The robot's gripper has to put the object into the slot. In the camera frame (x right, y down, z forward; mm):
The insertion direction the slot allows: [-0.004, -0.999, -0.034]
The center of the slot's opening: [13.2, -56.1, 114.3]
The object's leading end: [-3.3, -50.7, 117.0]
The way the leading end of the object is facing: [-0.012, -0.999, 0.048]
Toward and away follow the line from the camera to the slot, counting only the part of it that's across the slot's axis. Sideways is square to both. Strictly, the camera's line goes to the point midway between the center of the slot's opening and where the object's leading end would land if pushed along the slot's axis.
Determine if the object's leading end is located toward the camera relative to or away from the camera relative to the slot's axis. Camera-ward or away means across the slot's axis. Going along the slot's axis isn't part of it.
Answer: away

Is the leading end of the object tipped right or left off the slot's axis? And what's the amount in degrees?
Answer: left, 1°

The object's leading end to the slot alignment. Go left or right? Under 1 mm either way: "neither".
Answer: right

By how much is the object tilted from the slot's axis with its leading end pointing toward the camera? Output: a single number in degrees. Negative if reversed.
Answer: -5
